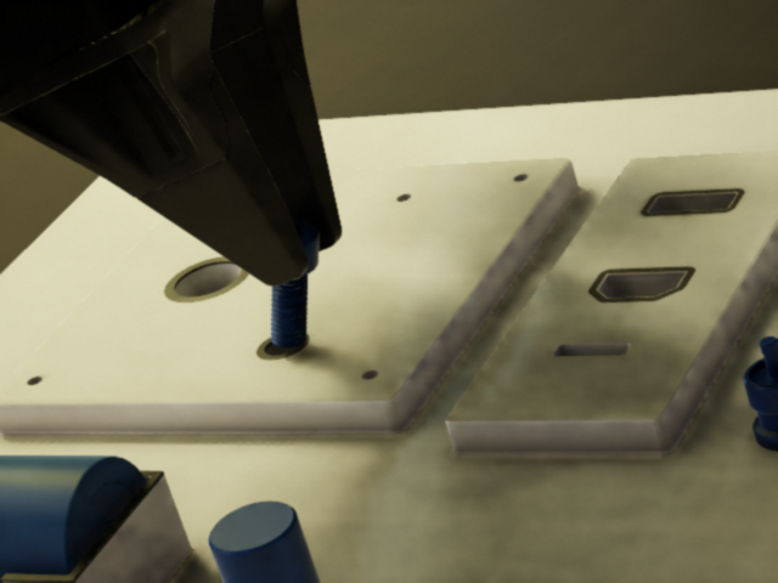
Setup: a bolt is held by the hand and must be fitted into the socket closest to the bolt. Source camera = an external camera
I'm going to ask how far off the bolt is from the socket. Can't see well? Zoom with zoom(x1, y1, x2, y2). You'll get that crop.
zoom(230, 260, 380, 410)
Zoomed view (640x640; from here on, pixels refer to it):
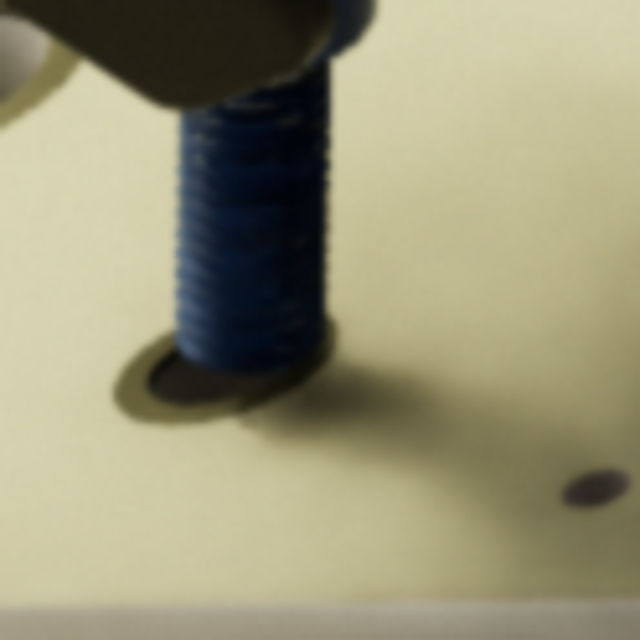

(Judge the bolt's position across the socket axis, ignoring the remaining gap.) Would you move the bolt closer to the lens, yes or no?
No

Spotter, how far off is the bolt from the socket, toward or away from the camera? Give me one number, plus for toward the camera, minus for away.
+3.8 mm

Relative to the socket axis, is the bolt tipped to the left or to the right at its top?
right

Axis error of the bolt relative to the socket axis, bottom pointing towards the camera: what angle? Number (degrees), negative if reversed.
-8

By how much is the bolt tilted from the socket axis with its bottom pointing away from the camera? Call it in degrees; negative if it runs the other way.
8

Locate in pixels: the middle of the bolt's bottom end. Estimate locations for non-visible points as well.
(250, 337)

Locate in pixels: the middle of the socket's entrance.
(225, 362)

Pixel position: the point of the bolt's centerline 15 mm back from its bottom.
(254, 98)

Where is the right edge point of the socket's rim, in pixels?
(303, 336)

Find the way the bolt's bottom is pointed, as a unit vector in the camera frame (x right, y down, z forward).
[-0.03, 0.85, 0.53]

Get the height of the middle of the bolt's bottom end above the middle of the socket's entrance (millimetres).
2.8 mm

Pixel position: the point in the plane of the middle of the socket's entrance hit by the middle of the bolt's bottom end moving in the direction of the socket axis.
(265, 381)
